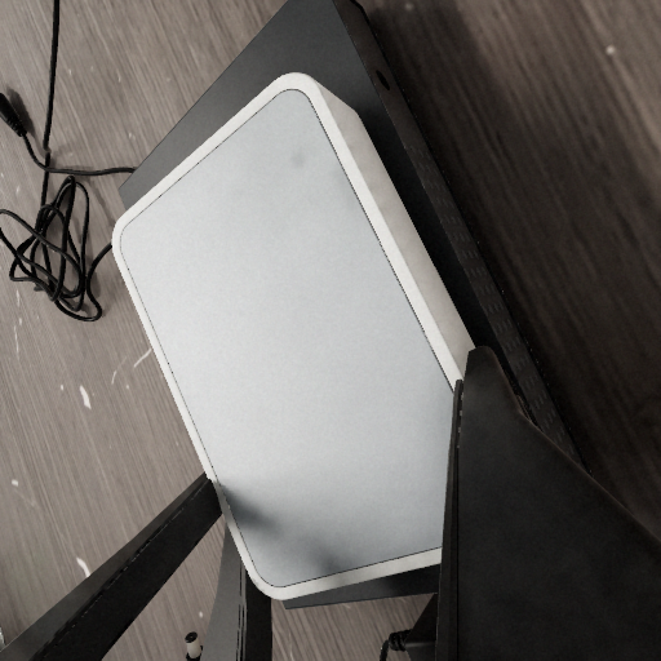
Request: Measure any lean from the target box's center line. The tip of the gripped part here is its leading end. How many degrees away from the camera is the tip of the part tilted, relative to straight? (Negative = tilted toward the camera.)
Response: 7°
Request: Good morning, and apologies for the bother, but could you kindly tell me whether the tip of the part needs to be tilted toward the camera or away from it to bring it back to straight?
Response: Toward
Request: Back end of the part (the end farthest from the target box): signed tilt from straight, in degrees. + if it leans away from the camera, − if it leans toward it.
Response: -7°
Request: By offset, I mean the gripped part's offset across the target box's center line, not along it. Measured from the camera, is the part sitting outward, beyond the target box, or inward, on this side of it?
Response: Inward
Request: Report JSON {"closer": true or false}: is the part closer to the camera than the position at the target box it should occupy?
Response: {"closer": true}
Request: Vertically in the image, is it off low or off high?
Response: Low
